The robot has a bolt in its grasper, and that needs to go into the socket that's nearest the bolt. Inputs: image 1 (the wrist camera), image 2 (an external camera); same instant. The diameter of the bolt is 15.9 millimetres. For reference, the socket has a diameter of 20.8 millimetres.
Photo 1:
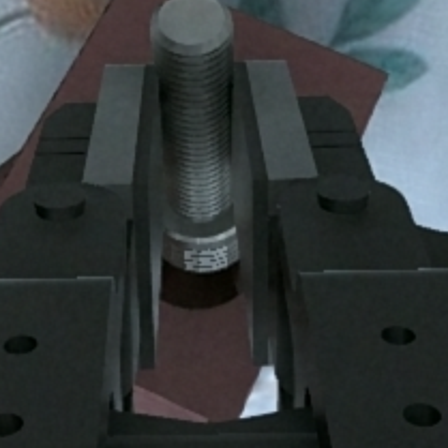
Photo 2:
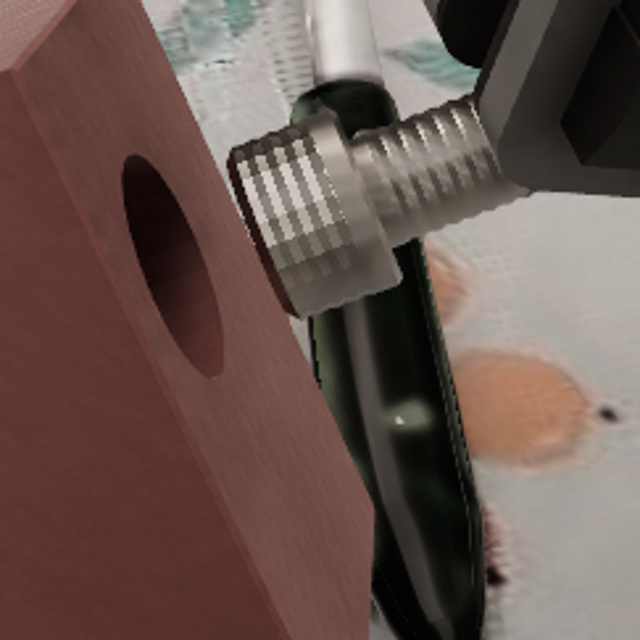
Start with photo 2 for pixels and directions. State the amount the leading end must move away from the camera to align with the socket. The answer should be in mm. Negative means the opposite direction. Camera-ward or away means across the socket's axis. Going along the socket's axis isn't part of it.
1
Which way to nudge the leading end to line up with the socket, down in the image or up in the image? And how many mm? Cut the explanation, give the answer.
0 mm
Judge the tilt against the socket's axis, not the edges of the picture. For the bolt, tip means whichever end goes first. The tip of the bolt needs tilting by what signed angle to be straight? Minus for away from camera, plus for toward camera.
-8°
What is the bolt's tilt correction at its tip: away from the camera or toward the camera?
The tip needs 8° away from the camera.
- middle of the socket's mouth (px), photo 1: (194, 245)
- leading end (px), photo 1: (202, 226)
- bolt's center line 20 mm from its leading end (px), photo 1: (198, 154)
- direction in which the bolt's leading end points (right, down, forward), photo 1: [0.05, 0.57, 0.82]
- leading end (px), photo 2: (256, 236)
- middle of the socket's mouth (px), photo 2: (175, 265)
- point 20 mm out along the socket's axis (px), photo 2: (394, 184)
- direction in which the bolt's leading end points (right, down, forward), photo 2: [-0.90, 0.37, 0.23]
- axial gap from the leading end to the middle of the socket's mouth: 8 mm
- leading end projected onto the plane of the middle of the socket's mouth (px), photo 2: (174, 267)
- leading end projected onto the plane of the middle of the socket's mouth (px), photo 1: (197, 247)
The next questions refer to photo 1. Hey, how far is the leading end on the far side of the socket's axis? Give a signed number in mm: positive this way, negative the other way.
0
